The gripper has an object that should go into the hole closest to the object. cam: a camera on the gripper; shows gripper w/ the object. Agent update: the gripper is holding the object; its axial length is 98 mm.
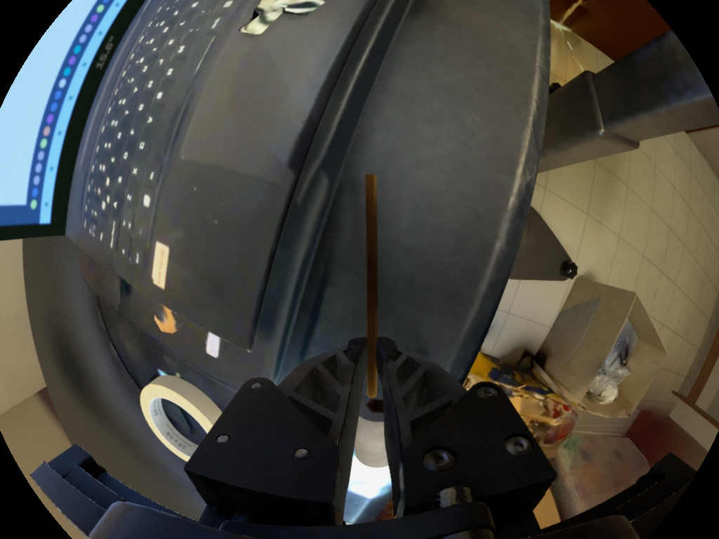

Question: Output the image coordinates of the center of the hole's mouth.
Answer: (378, 405)
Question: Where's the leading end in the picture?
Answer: (371, 395)
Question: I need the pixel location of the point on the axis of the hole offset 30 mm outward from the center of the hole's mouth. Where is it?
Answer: (379, 353)
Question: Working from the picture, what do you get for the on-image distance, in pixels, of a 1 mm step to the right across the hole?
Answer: 2.0
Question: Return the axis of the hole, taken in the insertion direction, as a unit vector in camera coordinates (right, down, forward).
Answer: [0.01, 0.98, 0.18]
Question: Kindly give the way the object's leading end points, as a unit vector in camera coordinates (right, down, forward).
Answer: [0.02, 0.98, 0.17]
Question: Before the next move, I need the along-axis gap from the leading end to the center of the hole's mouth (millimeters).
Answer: 8
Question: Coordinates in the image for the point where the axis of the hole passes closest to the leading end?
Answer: (379, 393)
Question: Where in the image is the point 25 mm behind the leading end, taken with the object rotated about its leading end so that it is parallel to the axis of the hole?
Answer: (372, 349)
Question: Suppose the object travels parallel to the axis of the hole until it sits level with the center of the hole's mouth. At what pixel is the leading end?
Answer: (371, 407)
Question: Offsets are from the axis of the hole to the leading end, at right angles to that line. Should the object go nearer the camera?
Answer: No
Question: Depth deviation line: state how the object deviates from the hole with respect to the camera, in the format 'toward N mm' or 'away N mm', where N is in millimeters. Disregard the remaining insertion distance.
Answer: toward 2 mm
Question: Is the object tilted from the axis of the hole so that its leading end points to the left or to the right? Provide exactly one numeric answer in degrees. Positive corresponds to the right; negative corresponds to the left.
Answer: 0.1
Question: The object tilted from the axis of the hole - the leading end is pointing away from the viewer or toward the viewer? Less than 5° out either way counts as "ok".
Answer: ok
